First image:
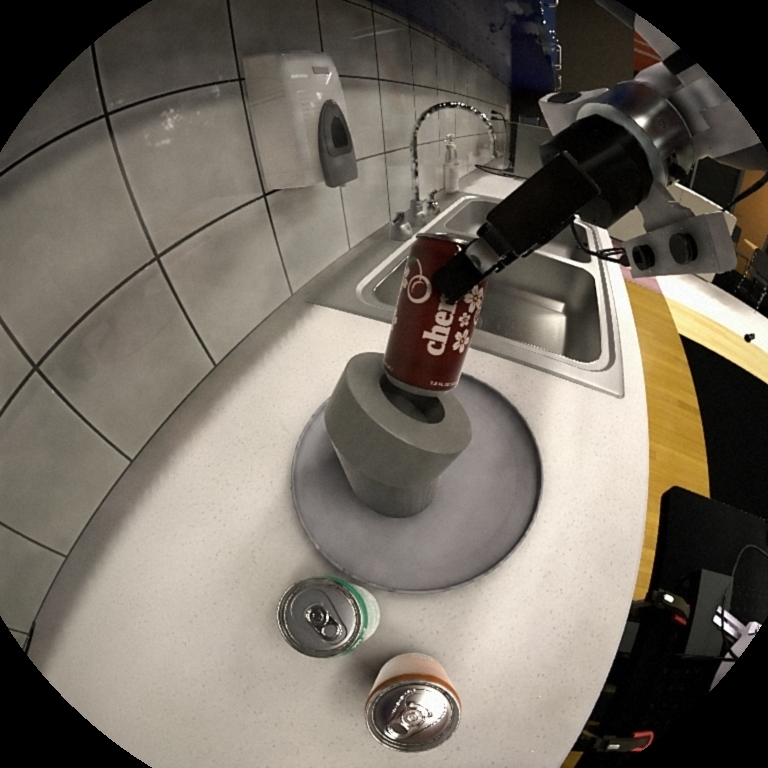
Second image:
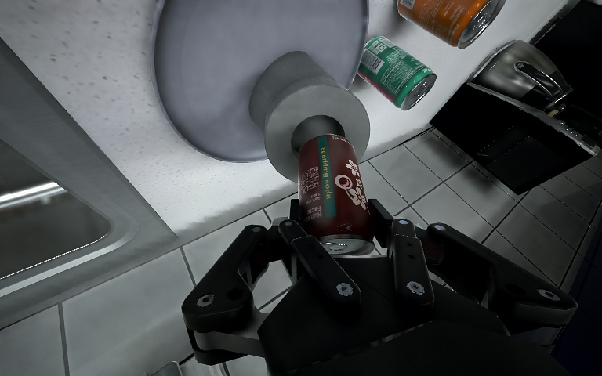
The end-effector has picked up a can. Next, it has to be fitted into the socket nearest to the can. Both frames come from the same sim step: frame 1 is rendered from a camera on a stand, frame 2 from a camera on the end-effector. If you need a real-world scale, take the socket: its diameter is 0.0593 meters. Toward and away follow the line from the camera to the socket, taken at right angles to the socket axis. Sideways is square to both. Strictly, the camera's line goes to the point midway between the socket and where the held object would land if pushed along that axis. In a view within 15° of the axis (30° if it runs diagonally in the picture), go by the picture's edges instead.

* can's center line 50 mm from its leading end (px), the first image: [435, 318]

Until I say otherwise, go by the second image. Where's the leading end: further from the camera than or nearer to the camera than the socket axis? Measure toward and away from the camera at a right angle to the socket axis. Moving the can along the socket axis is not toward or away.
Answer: further

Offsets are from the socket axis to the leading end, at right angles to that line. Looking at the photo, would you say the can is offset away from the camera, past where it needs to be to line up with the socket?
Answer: Yes
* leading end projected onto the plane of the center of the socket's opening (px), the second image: [322, 145]

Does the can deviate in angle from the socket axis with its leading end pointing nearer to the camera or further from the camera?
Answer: nearer

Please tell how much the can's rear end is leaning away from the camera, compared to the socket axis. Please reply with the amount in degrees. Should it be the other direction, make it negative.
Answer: 13
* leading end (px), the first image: [417, 383]
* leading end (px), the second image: [325, 150]
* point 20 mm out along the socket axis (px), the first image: [426, 376]

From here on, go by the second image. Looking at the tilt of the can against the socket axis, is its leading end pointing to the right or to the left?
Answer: right
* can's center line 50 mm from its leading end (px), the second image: [329, 190]
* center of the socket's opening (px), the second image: [318, 142]
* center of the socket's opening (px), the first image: [413, 396]
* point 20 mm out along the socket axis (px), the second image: [321, 151]
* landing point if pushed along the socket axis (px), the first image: [408, 396]

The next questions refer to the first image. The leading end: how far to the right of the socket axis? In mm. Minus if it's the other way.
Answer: -3
